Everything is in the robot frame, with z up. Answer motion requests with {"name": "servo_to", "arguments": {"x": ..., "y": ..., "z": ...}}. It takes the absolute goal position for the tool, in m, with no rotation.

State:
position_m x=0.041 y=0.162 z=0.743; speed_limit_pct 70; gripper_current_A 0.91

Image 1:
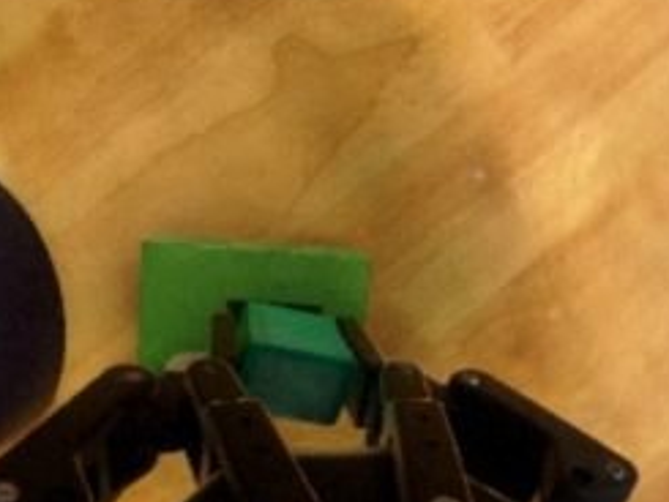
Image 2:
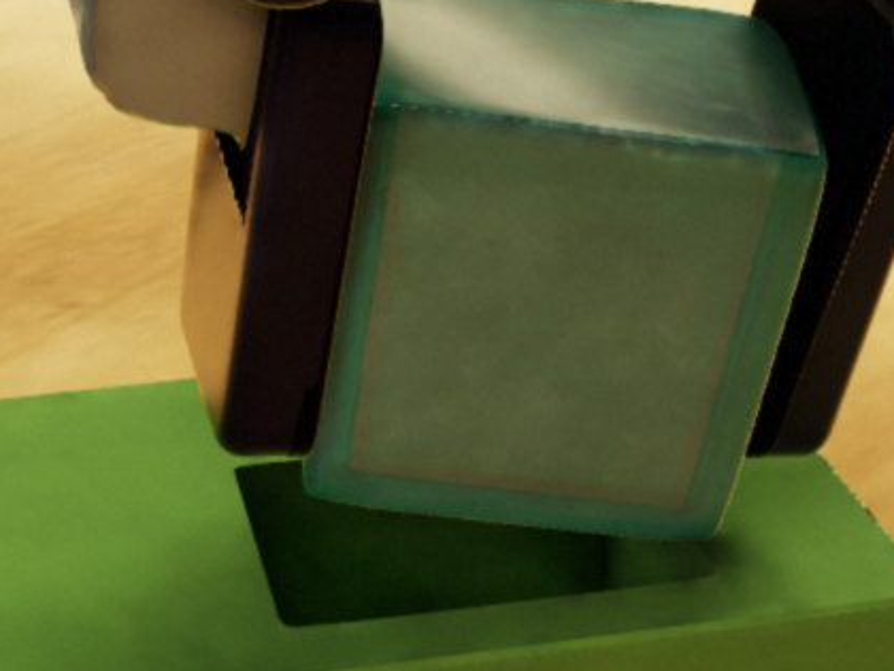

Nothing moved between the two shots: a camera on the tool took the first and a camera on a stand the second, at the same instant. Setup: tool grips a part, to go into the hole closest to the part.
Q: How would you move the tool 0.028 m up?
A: {"name": "servo_to", "arguments": {"x": 0.041, "y": 0.162, "z": 0.771}}
